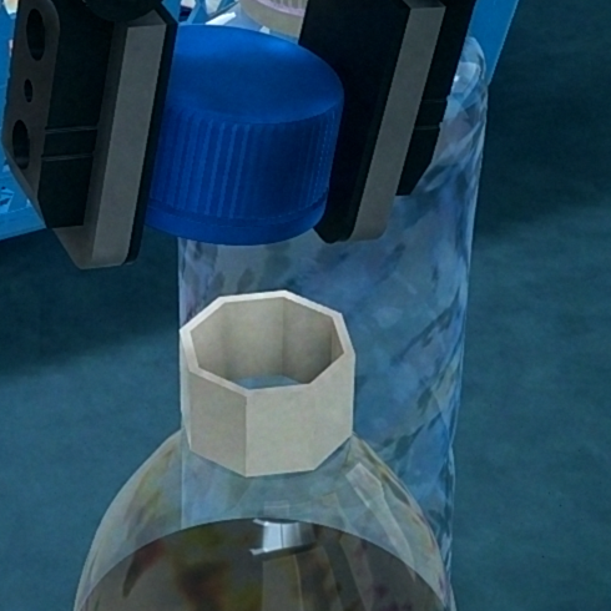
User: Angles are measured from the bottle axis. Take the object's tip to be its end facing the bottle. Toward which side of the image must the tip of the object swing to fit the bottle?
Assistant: Right
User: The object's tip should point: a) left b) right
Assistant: b
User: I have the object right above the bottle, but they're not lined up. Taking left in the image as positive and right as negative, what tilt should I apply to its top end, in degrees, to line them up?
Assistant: 9°
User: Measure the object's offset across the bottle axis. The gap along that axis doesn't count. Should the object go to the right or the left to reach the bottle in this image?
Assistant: The right
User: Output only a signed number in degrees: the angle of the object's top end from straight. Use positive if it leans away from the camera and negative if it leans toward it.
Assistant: 6
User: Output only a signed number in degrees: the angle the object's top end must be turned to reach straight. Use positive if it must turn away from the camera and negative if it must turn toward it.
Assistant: -6
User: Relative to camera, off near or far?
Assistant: Near
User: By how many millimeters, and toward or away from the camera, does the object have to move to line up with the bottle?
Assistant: 4 mm away from the camera.
